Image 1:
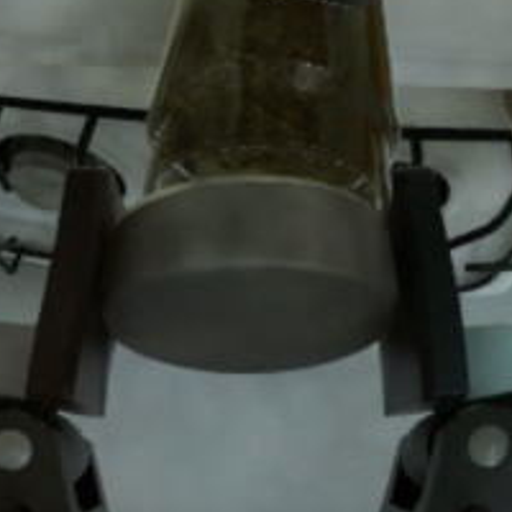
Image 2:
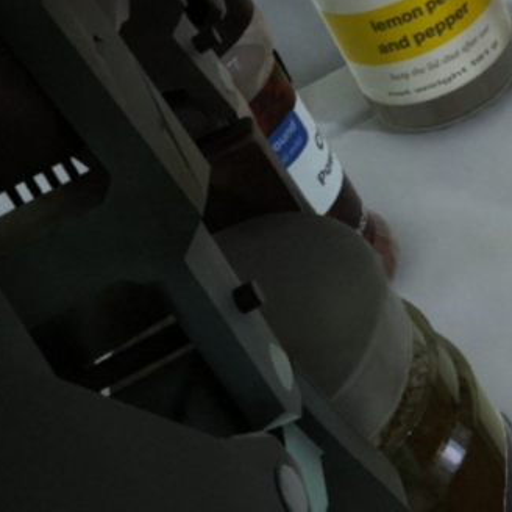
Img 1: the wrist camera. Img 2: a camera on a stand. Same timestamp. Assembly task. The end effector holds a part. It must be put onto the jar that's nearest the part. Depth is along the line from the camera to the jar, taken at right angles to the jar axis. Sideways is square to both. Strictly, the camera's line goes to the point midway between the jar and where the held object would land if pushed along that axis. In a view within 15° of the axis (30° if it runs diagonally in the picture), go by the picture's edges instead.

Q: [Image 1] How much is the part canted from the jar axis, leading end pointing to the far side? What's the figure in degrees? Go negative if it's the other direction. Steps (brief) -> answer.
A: If it were straight, the part would be seen about 67° from end-on
It's seen about 61° from end-on
Its back end leans 67 - 61 = 6° to the near side, so its leading end points to the far side
=> 6

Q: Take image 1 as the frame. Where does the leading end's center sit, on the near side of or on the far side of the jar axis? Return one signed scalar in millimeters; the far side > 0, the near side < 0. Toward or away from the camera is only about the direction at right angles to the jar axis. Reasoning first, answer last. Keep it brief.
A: Image 1: leading end at (248, 256), jar at (266, 211)
Image 2: leading end at (277, 369), jar at (325, 384)
Let g be the gap along the axis, d the offset away from image 1's camera, and s the offset to the right in image 1
s ≈ -2.0 mm
In image 1 it looks 7.4 mm out along the axis: 0.88 g + 0.47 d + 0.01 s = 7.4
In image 2 it looks -4.3 mm across the axis (right is positive): -0.93 d - 0.36 s = -4.3
Solving: g = 5.5 mm, d = 5.4 mm
=> 5.4

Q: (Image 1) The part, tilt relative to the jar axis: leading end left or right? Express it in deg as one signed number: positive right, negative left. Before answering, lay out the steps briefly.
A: Leading end at (248, 256)
10 mm back along its center line: (249, 312)
If it were straight, that would be at (242, 314)
The difference has a component of 6.6 px right
At about 6.63 px/mm, that's 6.6 / 6.63 = 1.0 mm
Its back end leans asin(1.0 / 10) = 6° that way, so its leading end points left
=> -6
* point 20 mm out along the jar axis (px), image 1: (254, 333)
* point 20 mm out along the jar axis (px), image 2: (265, 308)
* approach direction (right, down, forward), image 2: [0.38, 0.71, 0.59]
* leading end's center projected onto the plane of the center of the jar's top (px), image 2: (293, 388)
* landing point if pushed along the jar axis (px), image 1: (252, 225)
